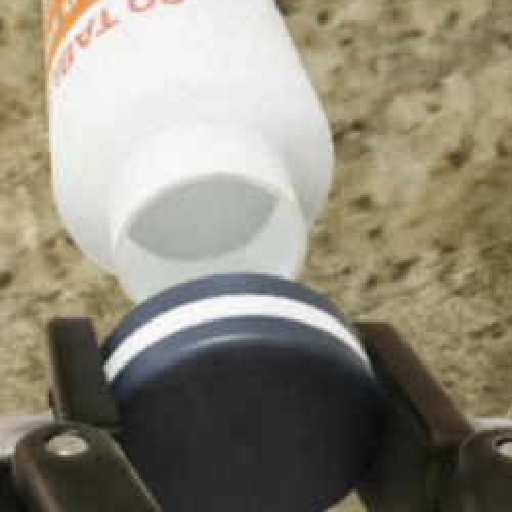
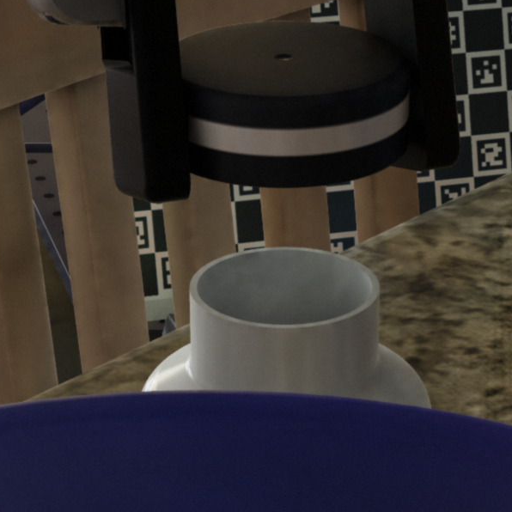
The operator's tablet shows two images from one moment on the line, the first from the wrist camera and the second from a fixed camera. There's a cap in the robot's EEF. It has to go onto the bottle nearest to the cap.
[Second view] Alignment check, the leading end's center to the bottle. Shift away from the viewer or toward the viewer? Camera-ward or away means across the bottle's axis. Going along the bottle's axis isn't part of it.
Away
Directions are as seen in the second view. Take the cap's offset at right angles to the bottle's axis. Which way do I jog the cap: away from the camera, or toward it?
away
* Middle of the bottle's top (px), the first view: (210, 253)
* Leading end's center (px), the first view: (224, 378)
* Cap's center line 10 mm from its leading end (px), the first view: (235, 426)
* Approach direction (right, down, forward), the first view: [0.02, -0.61, 0.79]
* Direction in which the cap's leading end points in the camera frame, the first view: [0.02, -0.60, 0.80]
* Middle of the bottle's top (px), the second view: (284, 285)
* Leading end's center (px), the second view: (283, 143)
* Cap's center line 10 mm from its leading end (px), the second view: (283, 83)
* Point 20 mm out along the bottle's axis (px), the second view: (284, 174)
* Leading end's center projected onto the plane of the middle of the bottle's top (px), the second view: (283, 294)
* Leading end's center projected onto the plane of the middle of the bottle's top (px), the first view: (200, 268)
